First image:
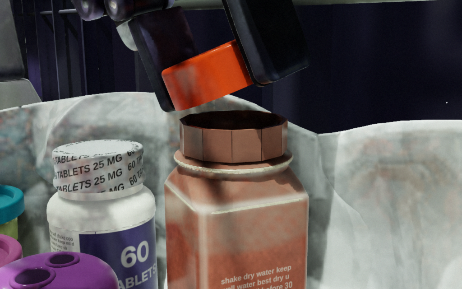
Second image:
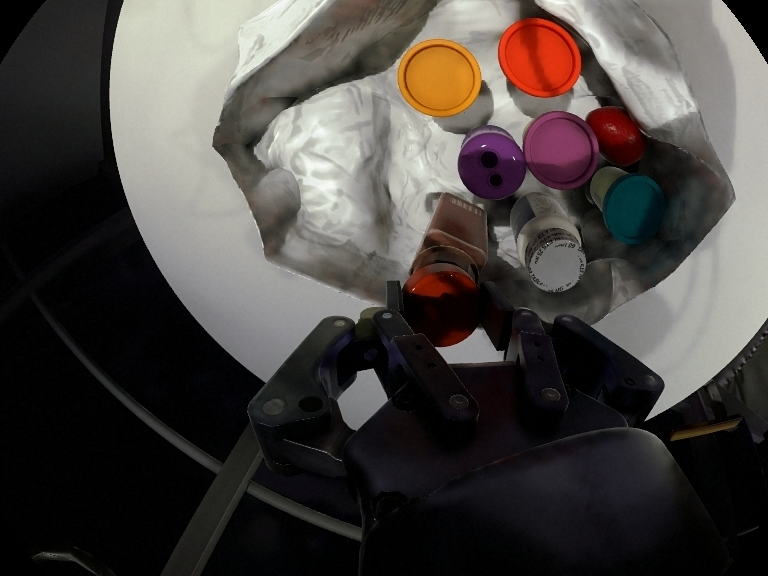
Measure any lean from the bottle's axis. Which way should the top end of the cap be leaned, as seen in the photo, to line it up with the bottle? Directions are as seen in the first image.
Right

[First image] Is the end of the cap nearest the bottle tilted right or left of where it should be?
right

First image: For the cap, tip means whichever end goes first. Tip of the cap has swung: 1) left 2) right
2
